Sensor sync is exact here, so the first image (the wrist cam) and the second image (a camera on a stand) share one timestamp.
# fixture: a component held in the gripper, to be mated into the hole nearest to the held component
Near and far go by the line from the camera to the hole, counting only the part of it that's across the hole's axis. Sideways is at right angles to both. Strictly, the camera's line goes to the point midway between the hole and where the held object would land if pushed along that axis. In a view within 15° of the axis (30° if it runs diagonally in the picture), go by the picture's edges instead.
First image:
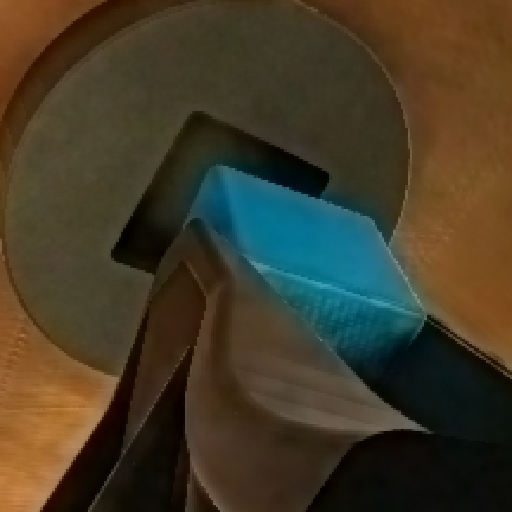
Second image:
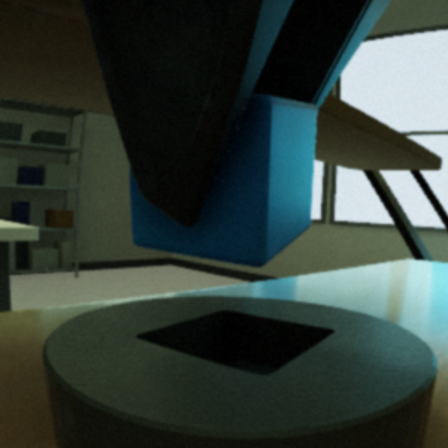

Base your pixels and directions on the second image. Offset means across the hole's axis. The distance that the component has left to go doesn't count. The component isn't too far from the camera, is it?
No, it isn't.
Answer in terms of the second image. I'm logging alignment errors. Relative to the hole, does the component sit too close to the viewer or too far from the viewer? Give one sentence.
It sits too close to the viewer.
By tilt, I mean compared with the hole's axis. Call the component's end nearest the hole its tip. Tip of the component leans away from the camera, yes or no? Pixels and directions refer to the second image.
Yes
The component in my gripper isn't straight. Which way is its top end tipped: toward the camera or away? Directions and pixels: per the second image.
Toward the camera.
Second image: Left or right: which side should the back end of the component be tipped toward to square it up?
Right
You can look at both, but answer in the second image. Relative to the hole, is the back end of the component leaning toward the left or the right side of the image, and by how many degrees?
Toward the left side, 2 degrees
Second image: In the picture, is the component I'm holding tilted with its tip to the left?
No
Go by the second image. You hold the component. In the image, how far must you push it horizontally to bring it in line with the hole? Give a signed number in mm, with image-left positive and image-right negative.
-4 mm
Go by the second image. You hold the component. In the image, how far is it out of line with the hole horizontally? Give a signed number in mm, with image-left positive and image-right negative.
+4 mm
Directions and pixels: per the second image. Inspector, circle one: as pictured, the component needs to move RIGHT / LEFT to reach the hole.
Right
